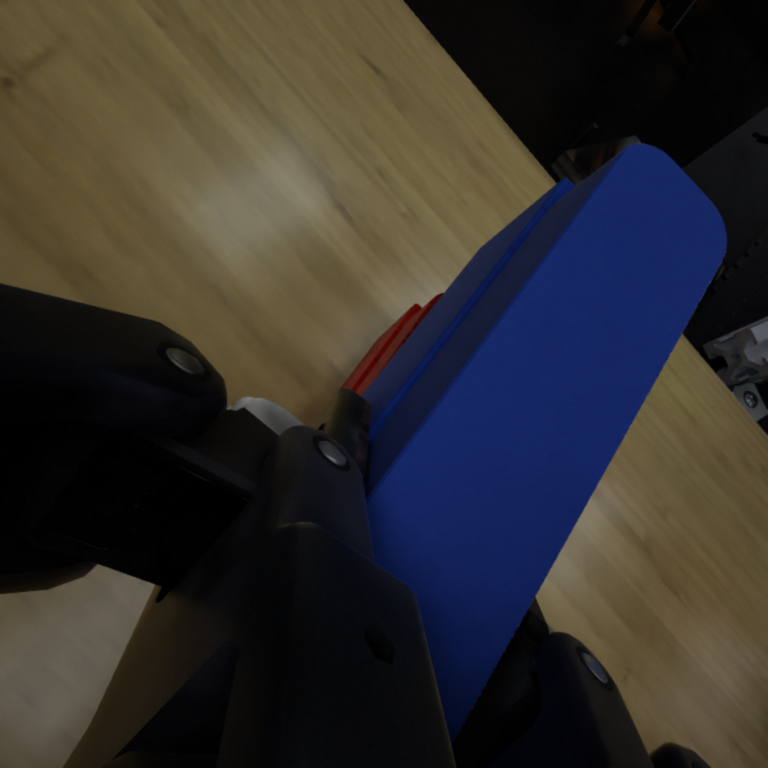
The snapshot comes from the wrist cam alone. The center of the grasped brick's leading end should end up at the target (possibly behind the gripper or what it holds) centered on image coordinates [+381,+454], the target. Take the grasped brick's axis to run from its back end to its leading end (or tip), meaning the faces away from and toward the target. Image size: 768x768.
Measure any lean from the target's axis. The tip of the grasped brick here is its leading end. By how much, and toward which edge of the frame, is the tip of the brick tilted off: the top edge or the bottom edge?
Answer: 5.3° toward the top edge
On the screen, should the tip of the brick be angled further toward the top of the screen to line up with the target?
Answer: No
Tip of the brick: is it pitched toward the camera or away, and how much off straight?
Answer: Away, 7.2°
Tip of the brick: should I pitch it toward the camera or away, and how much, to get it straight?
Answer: Toward, 7.2°
